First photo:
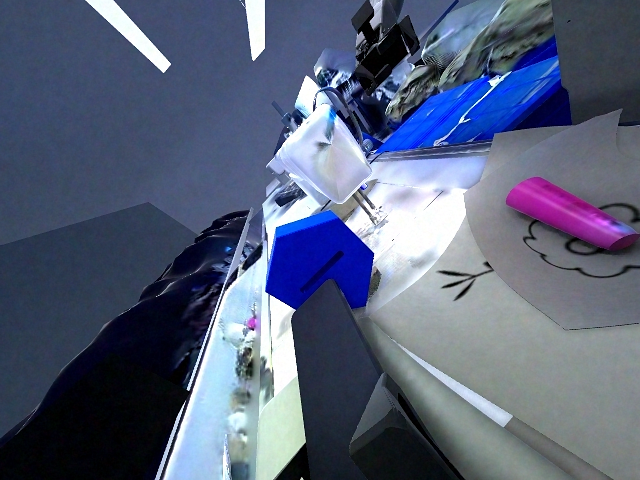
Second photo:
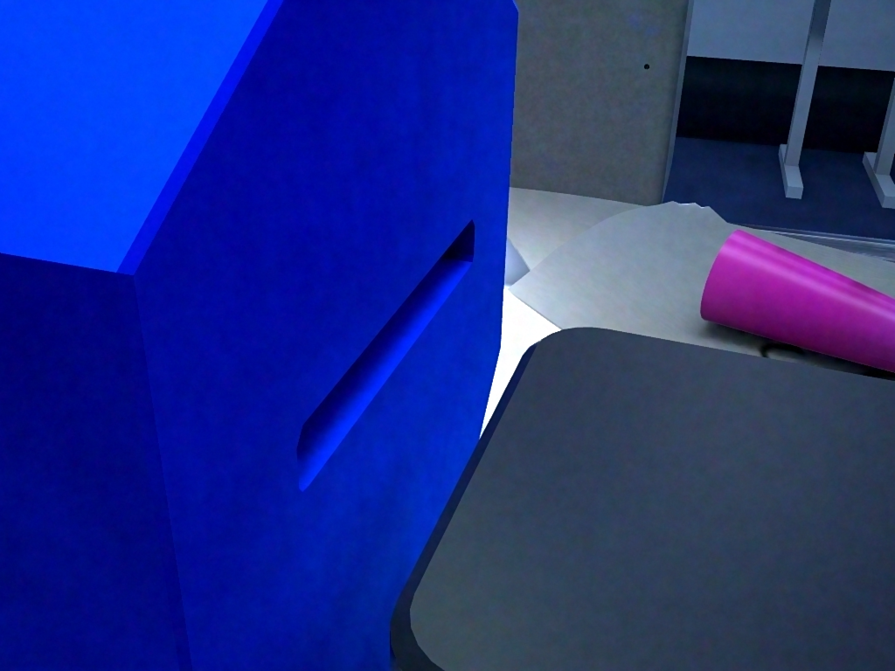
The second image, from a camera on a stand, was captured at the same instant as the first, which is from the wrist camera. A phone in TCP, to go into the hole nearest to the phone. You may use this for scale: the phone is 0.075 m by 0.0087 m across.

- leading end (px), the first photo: [311, 297]
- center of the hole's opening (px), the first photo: [321, 272]
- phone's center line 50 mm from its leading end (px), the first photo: [321, 330]
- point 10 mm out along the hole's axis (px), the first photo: [323, 276]
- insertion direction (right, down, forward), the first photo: [-0.22, -0.38, 0.90]
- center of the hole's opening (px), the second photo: [404, 328]
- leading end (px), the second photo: [470, 471]
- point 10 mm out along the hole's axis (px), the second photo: [466, 338]
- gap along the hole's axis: 19 mm
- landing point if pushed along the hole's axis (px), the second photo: [335, 443]
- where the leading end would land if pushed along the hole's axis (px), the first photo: [309, 287]
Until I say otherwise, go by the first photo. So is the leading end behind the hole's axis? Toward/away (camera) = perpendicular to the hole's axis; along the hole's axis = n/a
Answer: yes
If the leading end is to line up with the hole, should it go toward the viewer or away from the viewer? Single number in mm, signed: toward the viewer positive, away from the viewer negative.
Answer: 16
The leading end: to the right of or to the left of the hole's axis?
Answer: left
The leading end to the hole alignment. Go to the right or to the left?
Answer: right
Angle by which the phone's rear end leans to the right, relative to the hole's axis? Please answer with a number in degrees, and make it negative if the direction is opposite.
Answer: 0
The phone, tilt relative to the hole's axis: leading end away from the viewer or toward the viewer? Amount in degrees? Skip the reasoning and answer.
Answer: toward, 1 degree
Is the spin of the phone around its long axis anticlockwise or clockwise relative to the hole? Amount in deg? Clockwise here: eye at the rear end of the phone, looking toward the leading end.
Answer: anticlockwise, 1 degree
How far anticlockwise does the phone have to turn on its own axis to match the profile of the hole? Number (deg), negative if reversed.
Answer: -1
